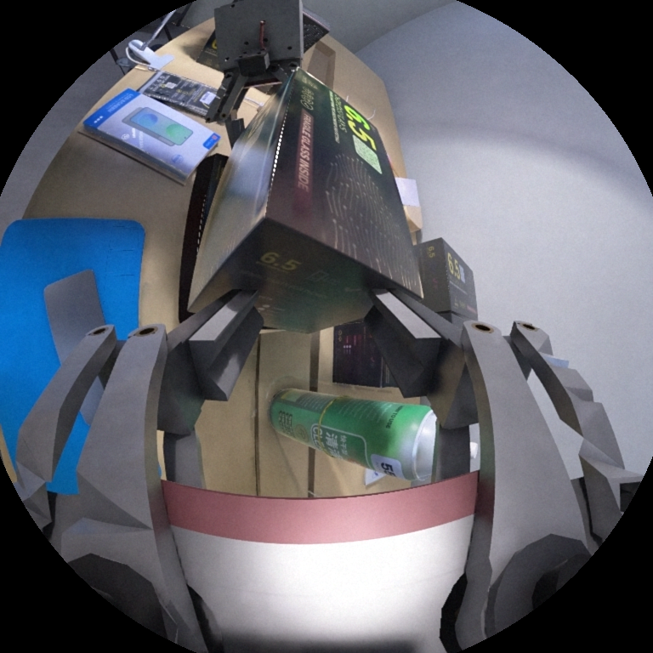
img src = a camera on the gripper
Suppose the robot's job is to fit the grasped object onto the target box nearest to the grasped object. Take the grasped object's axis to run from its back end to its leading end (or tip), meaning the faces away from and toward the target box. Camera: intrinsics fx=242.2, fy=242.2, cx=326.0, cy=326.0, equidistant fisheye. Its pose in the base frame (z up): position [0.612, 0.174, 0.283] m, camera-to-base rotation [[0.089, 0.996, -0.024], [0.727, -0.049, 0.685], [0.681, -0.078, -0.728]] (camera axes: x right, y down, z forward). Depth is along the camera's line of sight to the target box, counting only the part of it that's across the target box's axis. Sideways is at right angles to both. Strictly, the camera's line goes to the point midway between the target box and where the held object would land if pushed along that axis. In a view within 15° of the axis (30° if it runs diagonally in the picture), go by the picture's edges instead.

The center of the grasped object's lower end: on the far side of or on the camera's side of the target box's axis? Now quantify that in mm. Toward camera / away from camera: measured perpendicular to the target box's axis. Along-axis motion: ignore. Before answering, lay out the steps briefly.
Leading end at [263, 223], target box at [250, 235]
Gap along the axis ≈ 25.3 mm
Pushed straight on, it lands at [250, 234]
Its miss has a component of 0.0 px towards the camera
Scale that way ≈ 0.9 px/mm
Offset = 0.0 / 0.9 = 0.0 mm
So: 0.0 mm
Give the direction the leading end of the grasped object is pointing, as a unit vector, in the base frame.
[0.14, -0.02, -0.99]
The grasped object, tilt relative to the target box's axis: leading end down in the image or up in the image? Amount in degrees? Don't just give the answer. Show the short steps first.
Leading end at [263, 223]
50 mm back along its center line: [300, 187]
If it were straight, that would be at [300, 194]
The difference has a component of 5.6 px up in the image
At about 1.4 px/mm, that's 5.6 / 1.4 = 4.0 mm
Its back end leans asin(4.0 / 50) = 5° that way, so its leading end points down in the image
So: down, 5°
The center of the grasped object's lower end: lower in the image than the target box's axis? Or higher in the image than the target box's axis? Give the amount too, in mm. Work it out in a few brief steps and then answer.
Leading end at [263, 223], target box at [250, 235]
Gap along the axis ≈ 25.3 mm
Pushed straight on, it lands at [250, 234]
Its miss has a component of 0.4 px up in the image
Scale that way ≈ 1.06 px/mm
Offset = 0.4 / 1.06 = 0.4 mm
So: higher, 0.4 mm
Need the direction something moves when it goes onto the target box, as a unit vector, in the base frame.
[0.00, 0.00, -1.00]
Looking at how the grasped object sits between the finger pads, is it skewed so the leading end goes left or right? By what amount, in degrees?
left, 40°
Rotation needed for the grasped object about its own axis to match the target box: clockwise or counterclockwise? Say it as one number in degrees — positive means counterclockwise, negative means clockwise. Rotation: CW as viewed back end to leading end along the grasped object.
9
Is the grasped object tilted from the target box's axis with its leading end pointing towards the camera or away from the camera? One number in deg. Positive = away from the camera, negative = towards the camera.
-6
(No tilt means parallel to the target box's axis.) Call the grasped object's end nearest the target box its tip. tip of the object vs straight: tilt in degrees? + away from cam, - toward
-6°
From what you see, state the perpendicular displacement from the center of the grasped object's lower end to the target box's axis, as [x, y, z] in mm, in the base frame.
[0.3, 0.3, 0.0]
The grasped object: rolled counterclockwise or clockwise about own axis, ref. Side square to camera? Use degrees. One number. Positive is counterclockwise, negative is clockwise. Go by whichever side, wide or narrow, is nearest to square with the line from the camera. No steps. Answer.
28
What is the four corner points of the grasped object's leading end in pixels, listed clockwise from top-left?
[234, 143], [309, 182], [308, 334], [186, 311]
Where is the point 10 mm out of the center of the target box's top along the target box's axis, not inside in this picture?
[255, 230]
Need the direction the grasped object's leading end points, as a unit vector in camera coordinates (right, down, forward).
[-0.68, 0.21, 0.70]
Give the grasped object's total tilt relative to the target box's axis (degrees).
8°
